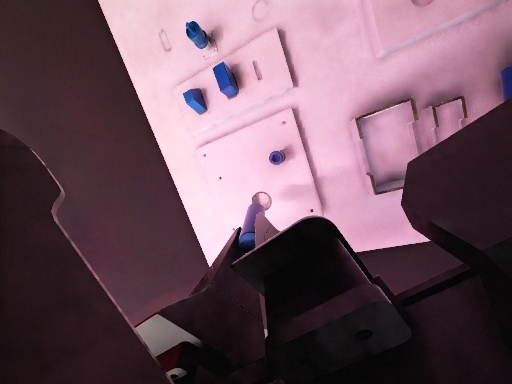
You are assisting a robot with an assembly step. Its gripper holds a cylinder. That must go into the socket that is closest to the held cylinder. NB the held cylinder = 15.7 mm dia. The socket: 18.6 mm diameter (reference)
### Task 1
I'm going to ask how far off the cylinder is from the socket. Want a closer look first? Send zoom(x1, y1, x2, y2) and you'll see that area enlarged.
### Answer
zoom(220, 150, 320, 250)
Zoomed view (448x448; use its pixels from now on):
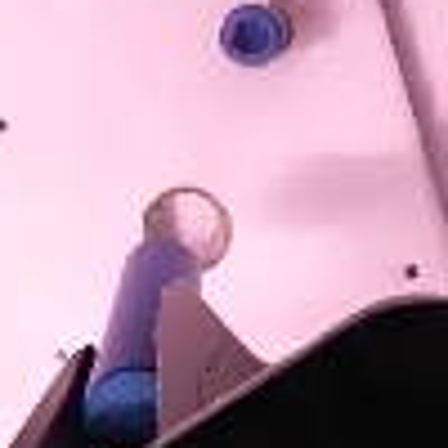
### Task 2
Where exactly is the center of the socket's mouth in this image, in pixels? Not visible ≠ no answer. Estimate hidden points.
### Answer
[187, 230]
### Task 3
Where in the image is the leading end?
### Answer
[162, 274]
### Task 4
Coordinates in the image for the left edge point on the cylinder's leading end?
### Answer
[121, 274]
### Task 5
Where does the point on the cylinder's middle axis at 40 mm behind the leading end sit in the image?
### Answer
[145, 383]
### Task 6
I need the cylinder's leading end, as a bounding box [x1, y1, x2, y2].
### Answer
[121, 236, 202, 311]
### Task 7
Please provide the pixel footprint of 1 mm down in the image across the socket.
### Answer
4.0
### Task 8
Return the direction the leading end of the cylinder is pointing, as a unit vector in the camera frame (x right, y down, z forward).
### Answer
[0.06, -0.28, 0.96]
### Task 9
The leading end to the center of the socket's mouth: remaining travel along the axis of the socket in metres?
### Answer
Unclear from this far: roughly 0.0290 to 0.0490 m. A closer look would settle it.
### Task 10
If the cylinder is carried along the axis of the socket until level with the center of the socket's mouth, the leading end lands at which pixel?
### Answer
[202, 223]
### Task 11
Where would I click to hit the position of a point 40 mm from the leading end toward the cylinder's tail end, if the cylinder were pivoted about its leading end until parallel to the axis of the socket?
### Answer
[90, 366]
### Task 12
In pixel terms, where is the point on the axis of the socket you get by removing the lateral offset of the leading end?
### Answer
[144, 283]
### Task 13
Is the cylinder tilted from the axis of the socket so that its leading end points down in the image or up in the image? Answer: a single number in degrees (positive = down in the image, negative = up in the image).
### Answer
-3.0
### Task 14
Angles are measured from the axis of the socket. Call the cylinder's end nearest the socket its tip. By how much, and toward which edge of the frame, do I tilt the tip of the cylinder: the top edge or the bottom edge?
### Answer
3.0° toward the bottom edge
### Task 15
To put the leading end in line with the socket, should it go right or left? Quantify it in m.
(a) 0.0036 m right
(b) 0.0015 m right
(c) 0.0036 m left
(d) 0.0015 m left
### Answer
c
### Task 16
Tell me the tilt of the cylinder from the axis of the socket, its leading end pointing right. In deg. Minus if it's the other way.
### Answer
-11.5
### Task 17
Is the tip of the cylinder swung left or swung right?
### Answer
It's swung left.
